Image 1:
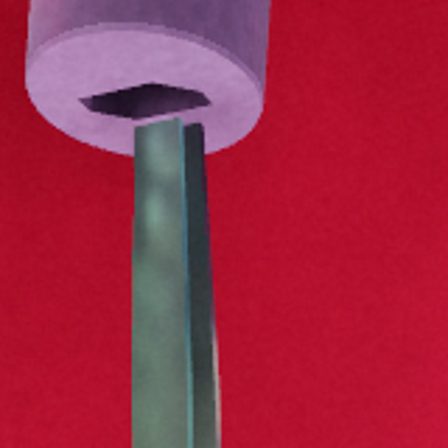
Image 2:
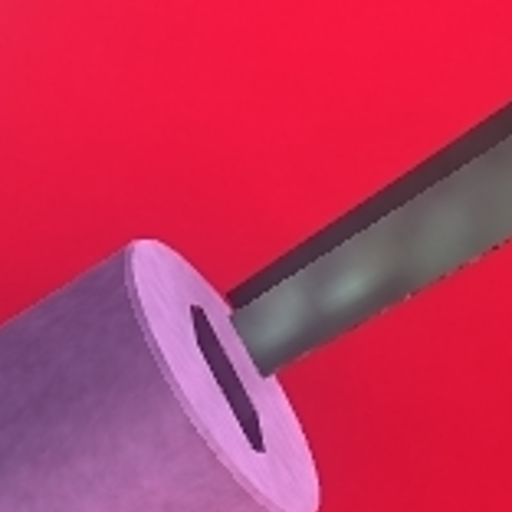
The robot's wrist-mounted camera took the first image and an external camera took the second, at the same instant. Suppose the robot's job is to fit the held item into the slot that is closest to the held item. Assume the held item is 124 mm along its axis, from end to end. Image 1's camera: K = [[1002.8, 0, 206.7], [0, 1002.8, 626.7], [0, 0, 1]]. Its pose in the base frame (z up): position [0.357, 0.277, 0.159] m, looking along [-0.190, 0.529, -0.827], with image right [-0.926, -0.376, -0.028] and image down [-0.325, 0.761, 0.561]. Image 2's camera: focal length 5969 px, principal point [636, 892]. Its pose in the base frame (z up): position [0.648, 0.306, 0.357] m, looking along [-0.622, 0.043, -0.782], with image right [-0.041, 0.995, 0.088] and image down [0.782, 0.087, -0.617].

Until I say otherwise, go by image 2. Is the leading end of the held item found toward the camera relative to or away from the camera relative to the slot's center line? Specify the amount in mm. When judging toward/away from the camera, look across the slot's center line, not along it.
1.6 mm away

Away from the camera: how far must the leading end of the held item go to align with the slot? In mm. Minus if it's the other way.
-1.6

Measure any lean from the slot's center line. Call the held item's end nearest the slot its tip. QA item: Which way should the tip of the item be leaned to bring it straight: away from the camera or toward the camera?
The tip should be leaned 8° away from the camera.

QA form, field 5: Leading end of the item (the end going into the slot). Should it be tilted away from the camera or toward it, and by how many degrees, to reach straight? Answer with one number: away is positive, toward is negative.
8°

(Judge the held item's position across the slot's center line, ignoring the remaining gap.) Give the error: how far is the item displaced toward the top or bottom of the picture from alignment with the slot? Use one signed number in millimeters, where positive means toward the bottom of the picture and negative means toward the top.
-1.8 mm

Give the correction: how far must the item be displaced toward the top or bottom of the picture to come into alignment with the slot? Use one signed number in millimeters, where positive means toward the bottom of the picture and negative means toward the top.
+1.8 mm
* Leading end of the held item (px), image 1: [168, 123]
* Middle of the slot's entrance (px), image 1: [144, 101]
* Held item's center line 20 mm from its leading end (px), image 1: [173, 333]
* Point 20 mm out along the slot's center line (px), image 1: [130, 305]
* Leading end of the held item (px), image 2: [241, 338]
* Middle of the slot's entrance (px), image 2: [227, 378]
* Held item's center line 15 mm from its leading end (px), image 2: [422, 227]
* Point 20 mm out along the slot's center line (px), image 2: [463, 230]
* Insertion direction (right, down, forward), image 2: [-0.83, 0.49, 0.25]
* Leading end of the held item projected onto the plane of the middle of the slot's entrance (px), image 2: [218, 353]
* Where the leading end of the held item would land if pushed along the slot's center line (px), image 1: [169, 103]

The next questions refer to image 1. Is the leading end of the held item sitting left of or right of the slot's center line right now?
Right

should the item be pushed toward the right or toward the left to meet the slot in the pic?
toward the left
